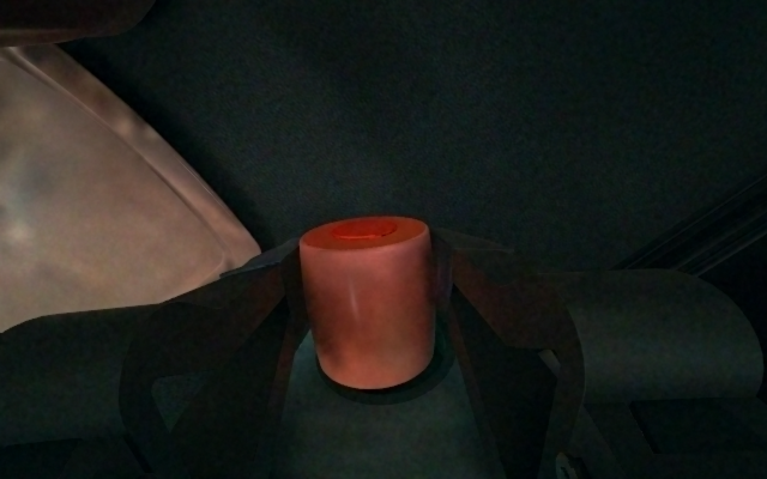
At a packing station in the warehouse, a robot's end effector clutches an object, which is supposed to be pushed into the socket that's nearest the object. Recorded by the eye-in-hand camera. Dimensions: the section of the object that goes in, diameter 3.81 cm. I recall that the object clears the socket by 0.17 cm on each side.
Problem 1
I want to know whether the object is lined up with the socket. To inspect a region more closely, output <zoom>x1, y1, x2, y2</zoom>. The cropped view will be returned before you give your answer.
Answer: <zoom>180, 89, 570, 479</zoom>
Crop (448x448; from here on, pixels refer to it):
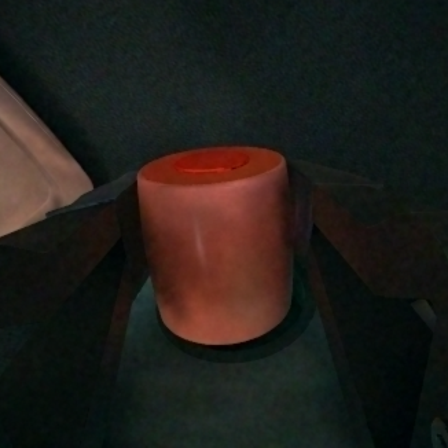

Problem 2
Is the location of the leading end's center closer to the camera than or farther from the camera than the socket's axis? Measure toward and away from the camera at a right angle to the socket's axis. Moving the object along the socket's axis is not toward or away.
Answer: closer

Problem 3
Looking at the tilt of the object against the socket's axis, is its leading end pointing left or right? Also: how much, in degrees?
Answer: left, 1°

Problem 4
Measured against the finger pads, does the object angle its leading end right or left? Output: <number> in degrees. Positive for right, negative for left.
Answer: +1

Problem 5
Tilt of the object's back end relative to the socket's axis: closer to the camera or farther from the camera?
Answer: farther

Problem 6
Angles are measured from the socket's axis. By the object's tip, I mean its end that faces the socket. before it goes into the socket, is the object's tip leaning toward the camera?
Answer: yes

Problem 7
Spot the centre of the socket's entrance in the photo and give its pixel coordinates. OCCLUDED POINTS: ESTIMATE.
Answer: (235, 293)

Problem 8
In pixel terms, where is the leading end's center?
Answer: (226, 300)

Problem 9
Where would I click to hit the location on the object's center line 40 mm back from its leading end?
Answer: (211, 161)

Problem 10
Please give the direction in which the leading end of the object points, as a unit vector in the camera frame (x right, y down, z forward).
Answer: [0.08, 0.96, 0.28]

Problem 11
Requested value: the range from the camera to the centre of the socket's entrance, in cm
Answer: 12.6 cm

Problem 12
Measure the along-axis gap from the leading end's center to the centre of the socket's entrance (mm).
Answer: 6 mm

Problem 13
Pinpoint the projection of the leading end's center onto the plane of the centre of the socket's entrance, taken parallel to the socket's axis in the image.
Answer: (228, 316)

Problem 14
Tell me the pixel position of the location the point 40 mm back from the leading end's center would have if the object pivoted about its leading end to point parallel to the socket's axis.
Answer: (208, 172)
